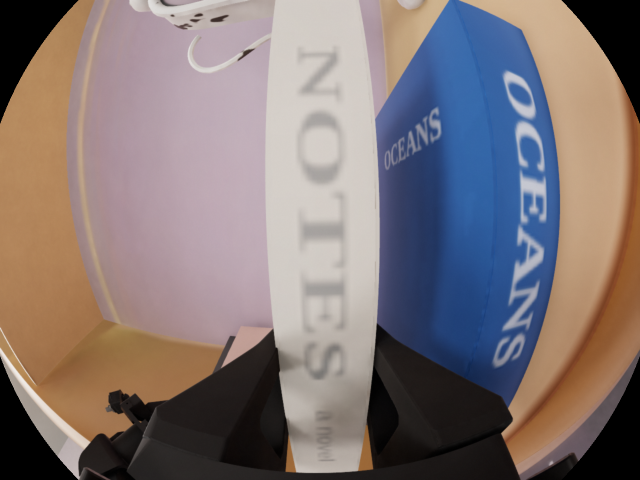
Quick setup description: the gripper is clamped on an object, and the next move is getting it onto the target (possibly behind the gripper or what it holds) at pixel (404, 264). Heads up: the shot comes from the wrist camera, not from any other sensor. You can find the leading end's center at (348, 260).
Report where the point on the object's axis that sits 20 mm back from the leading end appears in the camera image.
(316, 261)
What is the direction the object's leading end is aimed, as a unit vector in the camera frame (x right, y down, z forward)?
[1.00, -0.02, -0.01]
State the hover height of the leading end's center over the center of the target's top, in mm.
35 mm
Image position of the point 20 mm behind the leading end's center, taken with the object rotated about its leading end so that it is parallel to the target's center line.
(316, 261)
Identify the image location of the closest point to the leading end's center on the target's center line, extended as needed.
(349, 265)
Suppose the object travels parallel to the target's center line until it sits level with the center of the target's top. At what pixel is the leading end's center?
(400, 260)
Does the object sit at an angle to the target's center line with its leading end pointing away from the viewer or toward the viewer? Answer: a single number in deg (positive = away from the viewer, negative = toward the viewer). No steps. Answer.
-1
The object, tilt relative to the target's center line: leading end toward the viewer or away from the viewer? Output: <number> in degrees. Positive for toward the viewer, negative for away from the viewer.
1
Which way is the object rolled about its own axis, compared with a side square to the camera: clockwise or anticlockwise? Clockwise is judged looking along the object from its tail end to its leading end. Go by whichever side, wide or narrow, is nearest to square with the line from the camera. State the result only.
Clockwise
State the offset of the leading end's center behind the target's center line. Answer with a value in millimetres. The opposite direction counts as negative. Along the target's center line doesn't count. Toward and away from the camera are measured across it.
7
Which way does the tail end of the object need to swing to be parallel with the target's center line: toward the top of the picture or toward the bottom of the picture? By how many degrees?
Up, 1°
